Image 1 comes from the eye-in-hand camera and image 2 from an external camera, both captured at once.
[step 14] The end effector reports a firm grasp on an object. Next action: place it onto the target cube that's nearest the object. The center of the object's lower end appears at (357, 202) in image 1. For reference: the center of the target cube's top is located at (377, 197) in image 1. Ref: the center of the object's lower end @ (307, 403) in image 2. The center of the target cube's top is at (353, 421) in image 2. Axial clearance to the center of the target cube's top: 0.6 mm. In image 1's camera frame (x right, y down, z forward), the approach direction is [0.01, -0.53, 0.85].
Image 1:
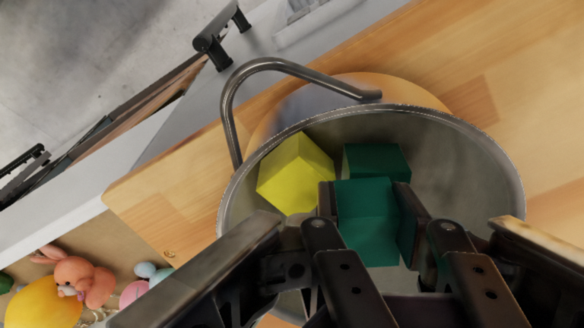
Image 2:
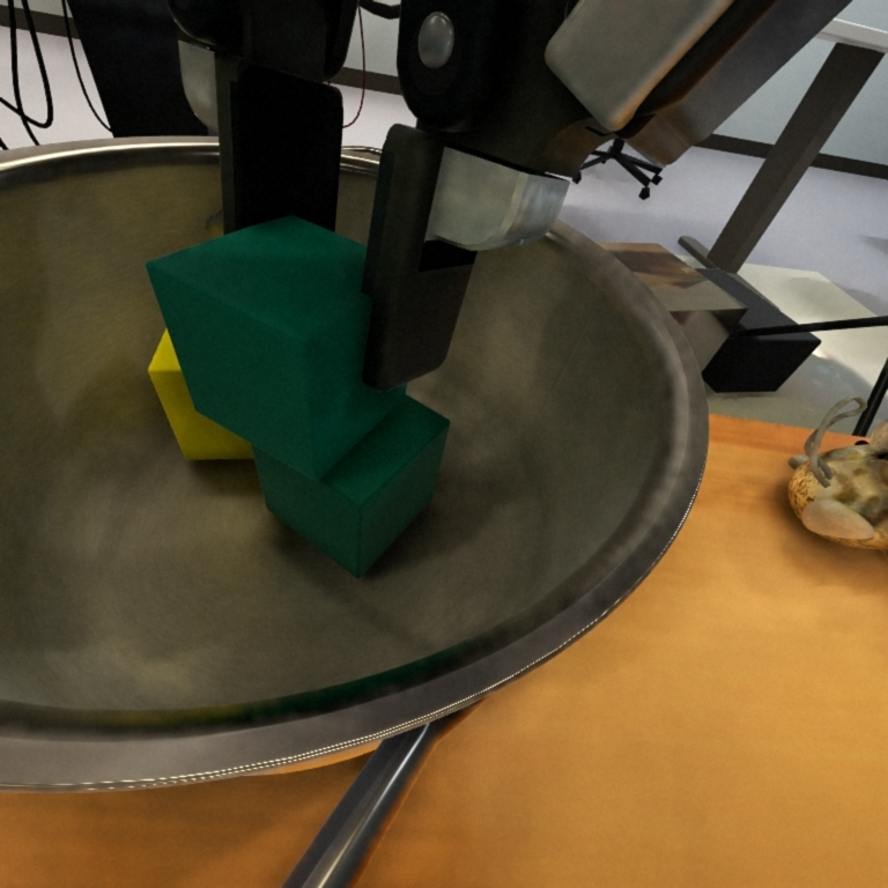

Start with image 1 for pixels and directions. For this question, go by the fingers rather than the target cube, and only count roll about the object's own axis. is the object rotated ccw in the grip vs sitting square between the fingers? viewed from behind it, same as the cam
yes
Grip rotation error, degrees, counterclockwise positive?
+7.2°
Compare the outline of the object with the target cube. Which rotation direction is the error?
Counterclockwise
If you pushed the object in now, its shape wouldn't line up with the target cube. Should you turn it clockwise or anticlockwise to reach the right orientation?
Turn it clockwise.
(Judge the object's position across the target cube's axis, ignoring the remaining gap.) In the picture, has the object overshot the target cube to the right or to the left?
It has overshot to the left.
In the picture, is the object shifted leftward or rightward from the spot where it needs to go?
It's shifted leftward.
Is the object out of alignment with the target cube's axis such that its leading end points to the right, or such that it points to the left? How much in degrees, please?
0.0°
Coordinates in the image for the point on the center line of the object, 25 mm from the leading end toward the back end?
(365, 237)
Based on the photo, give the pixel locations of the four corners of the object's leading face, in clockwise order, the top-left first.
(326, 180), (388, 175), (386, 223), (329, 227)
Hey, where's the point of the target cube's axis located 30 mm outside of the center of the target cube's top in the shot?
(390, 239)
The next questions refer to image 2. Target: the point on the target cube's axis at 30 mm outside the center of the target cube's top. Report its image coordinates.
(354, 283)
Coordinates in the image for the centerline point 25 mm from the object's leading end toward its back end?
(297, 290)
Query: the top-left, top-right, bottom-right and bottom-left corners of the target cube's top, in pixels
(243, 424), (349, 358), (453, 419), (360, 507)
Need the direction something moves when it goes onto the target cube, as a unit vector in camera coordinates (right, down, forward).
[-0.15, 0.67, 0.73]
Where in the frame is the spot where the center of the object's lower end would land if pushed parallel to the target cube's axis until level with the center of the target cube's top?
(307, 406)
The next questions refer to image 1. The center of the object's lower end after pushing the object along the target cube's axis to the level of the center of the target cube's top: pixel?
(357, 201)
